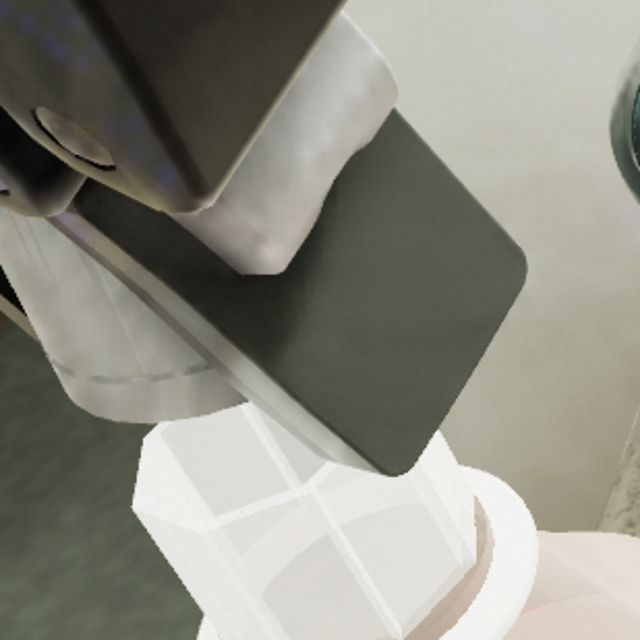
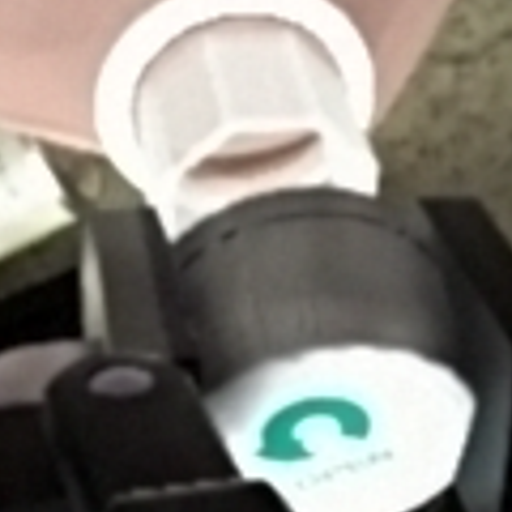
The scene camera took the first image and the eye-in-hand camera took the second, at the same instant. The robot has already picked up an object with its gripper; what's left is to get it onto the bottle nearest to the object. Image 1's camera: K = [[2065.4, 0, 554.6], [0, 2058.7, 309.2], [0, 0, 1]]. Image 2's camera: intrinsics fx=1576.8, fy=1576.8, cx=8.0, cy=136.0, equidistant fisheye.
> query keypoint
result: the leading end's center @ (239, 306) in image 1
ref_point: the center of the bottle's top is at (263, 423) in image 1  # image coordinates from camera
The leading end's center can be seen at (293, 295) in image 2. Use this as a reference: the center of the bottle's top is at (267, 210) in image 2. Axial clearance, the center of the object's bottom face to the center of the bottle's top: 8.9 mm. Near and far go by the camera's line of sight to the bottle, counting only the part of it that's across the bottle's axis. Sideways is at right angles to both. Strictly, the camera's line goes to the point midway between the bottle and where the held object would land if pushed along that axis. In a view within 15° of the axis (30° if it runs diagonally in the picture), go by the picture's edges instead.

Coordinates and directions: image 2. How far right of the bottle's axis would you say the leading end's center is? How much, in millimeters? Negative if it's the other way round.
0.0

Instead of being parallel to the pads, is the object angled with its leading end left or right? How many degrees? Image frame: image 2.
0°

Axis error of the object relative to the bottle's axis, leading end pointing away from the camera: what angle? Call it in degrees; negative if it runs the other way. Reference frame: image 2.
-4

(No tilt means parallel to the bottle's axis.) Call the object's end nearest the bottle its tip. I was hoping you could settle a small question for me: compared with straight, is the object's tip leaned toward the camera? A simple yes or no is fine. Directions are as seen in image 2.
Yes

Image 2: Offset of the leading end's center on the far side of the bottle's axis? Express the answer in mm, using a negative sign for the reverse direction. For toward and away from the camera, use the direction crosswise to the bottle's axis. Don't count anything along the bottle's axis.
4.7

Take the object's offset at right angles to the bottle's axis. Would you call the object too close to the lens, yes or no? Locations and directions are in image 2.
No
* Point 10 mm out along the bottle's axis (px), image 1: (206, 334)
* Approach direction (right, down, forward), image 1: [0.38, 0.76, 0.53]
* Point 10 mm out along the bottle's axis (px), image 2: (285, 269)
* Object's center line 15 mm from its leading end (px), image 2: (314, 404)
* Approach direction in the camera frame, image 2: [-0.06, -0.57, 0.82]
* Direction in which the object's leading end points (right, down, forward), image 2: [-0.01, -0.65, 0.76]
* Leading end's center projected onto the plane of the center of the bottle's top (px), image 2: (277, 242)
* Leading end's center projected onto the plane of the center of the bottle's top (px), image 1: (288, 385)
